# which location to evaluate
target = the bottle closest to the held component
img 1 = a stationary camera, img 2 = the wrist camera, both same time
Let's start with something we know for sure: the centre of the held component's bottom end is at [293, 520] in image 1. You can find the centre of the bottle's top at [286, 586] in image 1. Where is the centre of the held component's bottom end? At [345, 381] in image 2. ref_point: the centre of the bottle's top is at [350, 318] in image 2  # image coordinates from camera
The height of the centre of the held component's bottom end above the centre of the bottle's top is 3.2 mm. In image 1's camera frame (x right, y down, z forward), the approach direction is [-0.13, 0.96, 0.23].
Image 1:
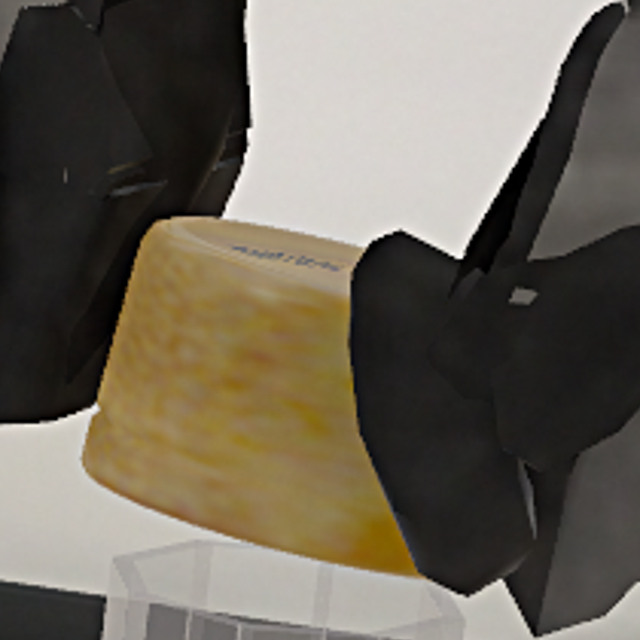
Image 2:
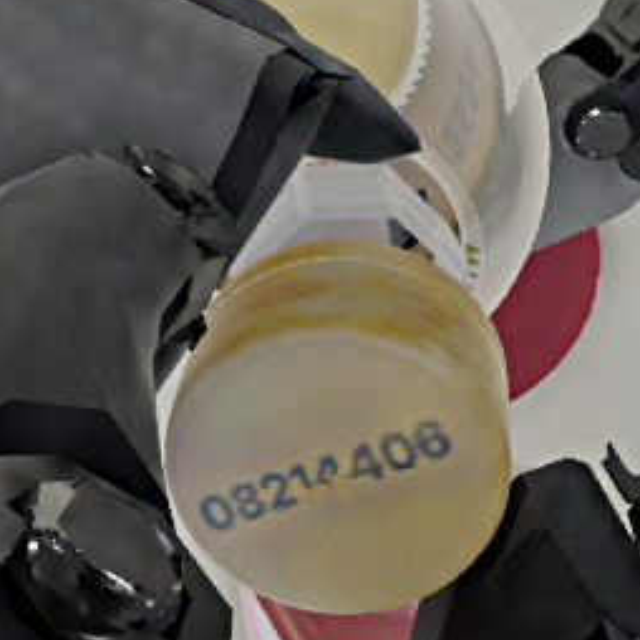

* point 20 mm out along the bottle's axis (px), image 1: [325, 290]
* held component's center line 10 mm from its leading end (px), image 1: [330, 374]
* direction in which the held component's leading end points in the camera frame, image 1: [-0.25, 0.96, 0.13]
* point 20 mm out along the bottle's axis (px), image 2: [371, 410]
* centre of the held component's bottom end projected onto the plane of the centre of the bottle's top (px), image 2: [342, 367]
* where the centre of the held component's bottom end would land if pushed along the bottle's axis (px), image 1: [287, 566]
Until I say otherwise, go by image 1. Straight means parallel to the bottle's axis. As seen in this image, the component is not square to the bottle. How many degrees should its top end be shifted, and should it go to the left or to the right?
7 degrees, to the left
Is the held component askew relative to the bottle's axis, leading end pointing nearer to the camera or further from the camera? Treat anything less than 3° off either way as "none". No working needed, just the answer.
nearer
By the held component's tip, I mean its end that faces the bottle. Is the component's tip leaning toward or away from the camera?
It's leaning toward the camera.
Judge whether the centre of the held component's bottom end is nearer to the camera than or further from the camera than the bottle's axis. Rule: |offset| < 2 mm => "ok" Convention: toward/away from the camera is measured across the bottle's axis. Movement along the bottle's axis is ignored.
further
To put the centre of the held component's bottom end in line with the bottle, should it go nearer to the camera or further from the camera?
nearer
